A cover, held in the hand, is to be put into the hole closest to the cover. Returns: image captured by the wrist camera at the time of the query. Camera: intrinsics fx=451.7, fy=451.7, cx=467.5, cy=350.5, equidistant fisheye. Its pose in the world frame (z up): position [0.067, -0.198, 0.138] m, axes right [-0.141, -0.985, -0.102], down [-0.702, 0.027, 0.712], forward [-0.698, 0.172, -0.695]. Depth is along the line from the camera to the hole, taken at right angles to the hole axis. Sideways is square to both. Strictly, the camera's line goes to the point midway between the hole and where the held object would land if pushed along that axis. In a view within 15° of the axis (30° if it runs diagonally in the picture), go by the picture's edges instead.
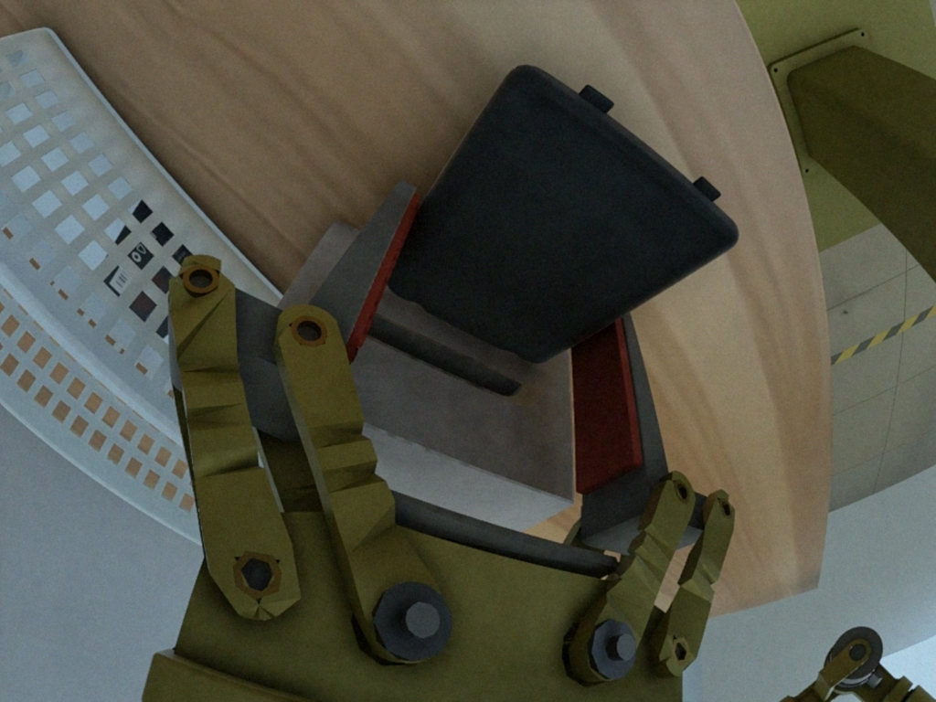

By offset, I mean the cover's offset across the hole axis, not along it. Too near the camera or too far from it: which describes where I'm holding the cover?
Too far from it.
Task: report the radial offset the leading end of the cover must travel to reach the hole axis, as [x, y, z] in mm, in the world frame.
[5.4, 7.3, 15.9]
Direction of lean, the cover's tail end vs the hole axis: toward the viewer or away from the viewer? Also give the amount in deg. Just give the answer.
toward, 14°
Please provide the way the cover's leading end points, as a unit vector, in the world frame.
[-0.76, 0.59, -0.27]
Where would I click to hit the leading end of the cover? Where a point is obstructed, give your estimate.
(463, 325)
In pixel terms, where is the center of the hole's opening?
(429, 352)
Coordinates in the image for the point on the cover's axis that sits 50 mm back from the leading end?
(550, 246)
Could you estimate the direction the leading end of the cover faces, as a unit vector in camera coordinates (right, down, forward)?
[-0.45, 0.36, 0.82]
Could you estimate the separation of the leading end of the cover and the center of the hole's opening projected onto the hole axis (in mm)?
2 mm
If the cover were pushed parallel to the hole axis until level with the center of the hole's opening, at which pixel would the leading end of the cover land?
(461, 329)
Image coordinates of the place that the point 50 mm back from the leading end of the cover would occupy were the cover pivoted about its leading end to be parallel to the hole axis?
(549, 214)
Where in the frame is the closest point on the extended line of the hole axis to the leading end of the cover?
(432, 348)
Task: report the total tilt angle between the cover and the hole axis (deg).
15°
